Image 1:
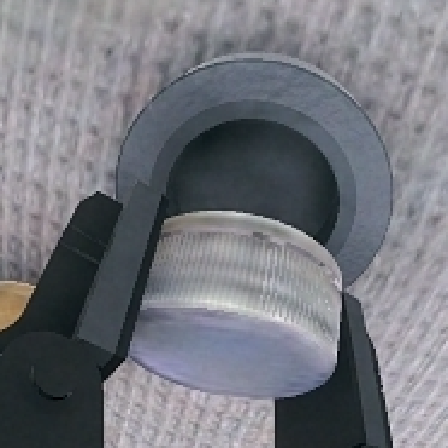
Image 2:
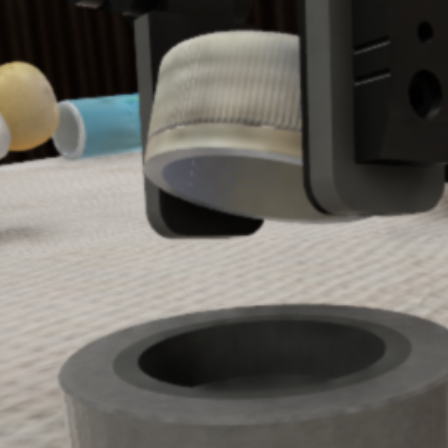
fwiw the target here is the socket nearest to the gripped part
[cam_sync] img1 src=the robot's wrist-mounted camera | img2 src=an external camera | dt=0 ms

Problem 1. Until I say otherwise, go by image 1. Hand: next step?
Tilt the gripped part's rear end 25 deg towards the camera, pivoting on its leading end. Move the gripped part 4.2 mm towards the camera. Then guide it straight in.
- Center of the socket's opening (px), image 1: (251, 205)
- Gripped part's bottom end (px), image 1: (237, 278)
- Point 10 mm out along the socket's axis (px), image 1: (248, 223)
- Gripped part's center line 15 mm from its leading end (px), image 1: (223, 349)
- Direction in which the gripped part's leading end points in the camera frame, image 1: [0.19, -0.69, 0.69]
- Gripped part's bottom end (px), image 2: (265, 190)
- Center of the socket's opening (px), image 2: (261, 351)
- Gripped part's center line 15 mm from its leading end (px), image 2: (278, 99)
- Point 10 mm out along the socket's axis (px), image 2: (257, 293)
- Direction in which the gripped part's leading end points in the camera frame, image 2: [-0.14, 0.99, 0.00]
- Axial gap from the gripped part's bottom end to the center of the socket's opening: 26.0 mm
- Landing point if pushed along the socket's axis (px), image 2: (273, 344)
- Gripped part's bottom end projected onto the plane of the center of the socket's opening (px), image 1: (247, 220)
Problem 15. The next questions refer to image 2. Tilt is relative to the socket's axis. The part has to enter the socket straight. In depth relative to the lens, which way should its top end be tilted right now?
Toward the lens
